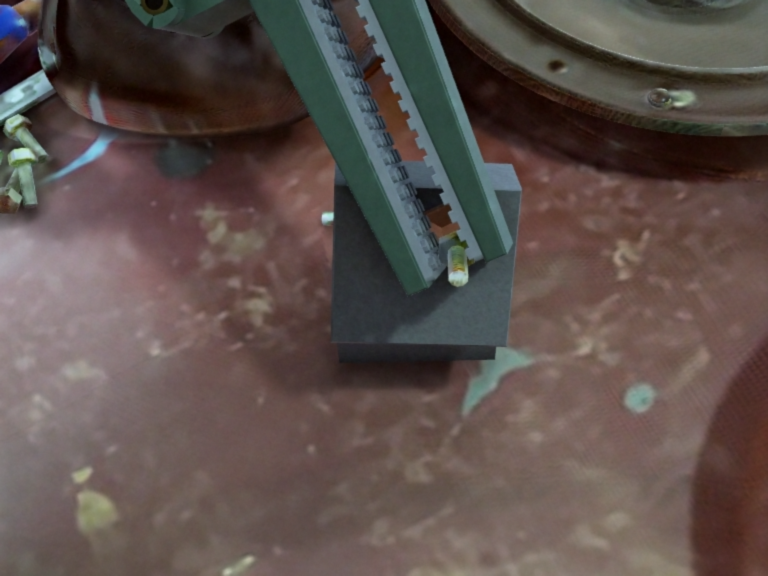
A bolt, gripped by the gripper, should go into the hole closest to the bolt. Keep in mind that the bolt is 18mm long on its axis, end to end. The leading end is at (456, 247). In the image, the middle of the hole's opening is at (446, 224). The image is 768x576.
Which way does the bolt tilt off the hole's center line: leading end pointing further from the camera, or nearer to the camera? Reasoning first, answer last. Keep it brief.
If it were straight, the bolt would be seen about 23° from end-on
It's seen about 22° from end-on
Its rear end leans 23 - 22 = 1° nearer to the camera, so its leading end points further from the camera
So: further
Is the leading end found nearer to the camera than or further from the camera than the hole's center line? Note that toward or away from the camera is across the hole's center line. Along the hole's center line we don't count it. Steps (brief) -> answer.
Leading end at (456, 247), hole at (446, 224)
Gap along the axis ≈ 11.8 mm
Pushed straight in, it lands at (452, 227)
Its miss has a component of 4.5 px further from the camera
Scale that way ≈ 4.02 px/mm
Offset = 4.5 / 4.02 = 1.1 mm
So: further
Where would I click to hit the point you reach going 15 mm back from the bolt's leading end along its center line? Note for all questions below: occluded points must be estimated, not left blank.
(461, 273)
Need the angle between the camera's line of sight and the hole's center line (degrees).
22 degrees
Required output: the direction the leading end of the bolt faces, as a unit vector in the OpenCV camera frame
[-0.01, -0.39, 0.92]
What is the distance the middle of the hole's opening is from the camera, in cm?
26.5 cm
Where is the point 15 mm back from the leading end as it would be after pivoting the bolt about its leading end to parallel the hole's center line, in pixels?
(462, 274)
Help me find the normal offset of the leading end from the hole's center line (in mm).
1.7 mm
